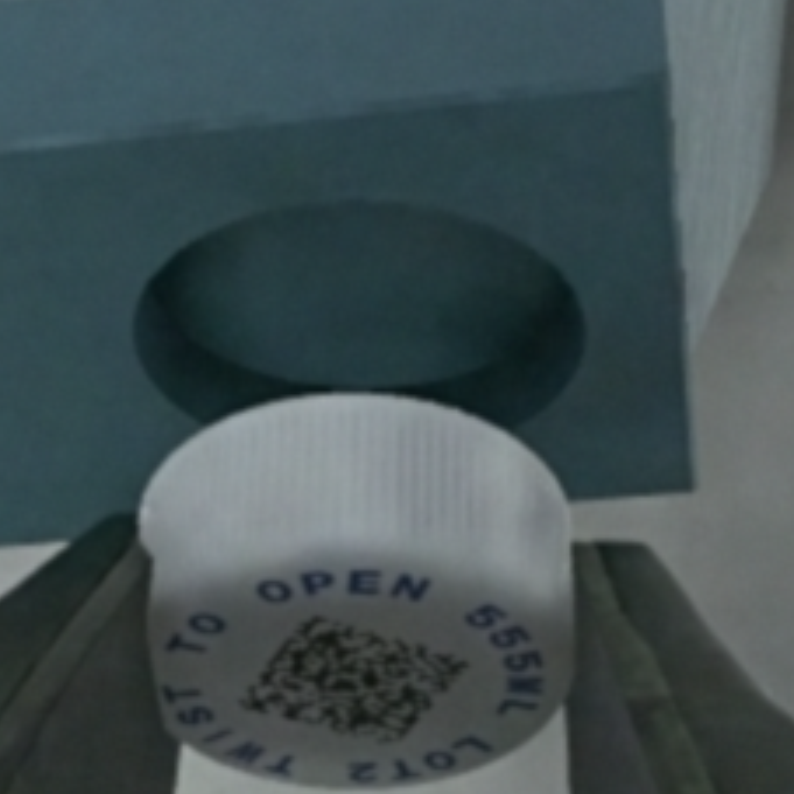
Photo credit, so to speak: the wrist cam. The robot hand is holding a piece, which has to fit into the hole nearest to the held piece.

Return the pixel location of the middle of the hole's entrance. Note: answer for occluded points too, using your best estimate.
(359, 343)
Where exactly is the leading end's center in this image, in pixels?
(355, 533)
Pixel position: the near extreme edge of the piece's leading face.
(357, 392)
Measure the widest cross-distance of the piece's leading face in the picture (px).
430 px
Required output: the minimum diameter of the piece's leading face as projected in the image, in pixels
261 px
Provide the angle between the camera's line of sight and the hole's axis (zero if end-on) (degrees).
55°
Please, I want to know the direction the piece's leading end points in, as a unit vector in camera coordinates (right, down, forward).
[0.00, -0.76, 0.64]
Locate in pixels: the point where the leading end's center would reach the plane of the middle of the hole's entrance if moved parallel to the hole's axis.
(358, 314)
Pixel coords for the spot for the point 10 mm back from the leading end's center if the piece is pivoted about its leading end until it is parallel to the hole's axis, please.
(353, 662)
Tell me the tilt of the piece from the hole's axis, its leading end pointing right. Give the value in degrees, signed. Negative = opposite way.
0
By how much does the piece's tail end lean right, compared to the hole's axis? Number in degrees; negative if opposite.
0
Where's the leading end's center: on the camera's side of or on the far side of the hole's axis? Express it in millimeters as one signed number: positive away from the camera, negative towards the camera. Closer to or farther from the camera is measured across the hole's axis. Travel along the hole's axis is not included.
-4
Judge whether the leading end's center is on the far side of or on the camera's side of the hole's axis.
camera's side
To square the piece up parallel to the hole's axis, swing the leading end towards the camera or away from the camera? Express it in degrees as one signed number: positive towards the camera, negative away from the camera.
8
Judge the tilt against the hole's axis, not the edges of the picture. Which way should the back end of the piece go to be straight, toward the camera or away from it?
Away from the camera, by 8°.
